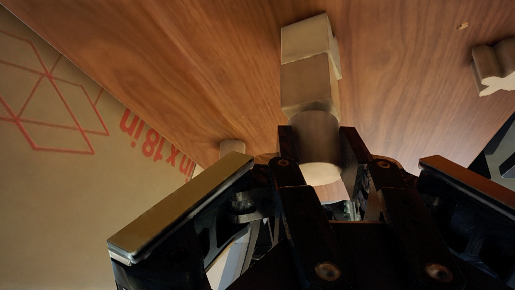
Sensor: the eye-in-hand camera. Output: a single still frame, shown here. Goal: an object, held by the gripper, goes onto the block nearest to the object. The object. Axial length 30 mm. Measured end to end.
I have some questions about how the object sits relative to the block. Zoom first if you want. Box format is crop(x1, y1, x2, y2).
crop(210, 80, 370, 240)
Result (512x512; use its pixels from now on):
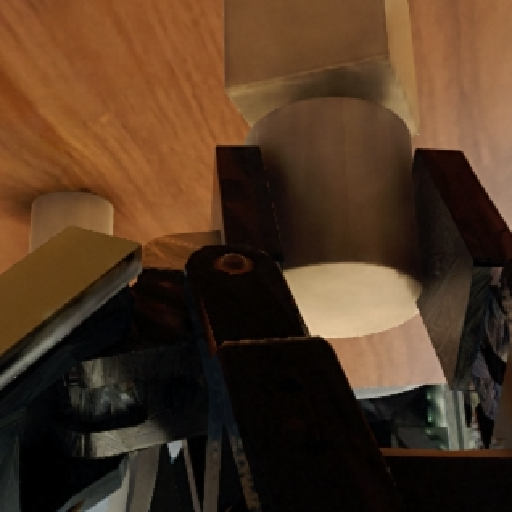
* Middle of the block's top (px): (326, 114)
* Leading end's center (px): (326, 144)
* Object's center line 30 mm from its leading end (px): (336, 302)
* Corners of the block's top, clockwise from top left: (221, 91), (389, 56), (423, 136), (273, 162)
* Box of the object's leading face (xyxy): [243, 94, 410, 187]
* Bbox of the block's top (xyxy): [221, 56, 423, 162]
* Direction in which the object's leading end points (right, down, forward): [0.03, -0.87, 0.50]
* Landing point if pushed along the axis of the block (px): (323, 104)
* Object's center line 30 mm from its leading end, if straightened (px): (336, 309)
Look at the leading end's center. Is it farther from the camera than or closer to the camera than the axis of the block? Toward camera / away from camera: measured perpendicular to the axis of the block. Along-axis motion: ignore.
Closer
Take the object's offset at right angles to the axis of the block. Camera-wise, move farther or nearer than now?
Farther
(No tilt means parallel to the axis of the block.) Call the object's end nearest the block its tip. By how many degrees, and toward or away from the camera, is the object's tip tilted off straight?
6 degrees, away from the camera.
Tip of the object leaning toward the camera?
No
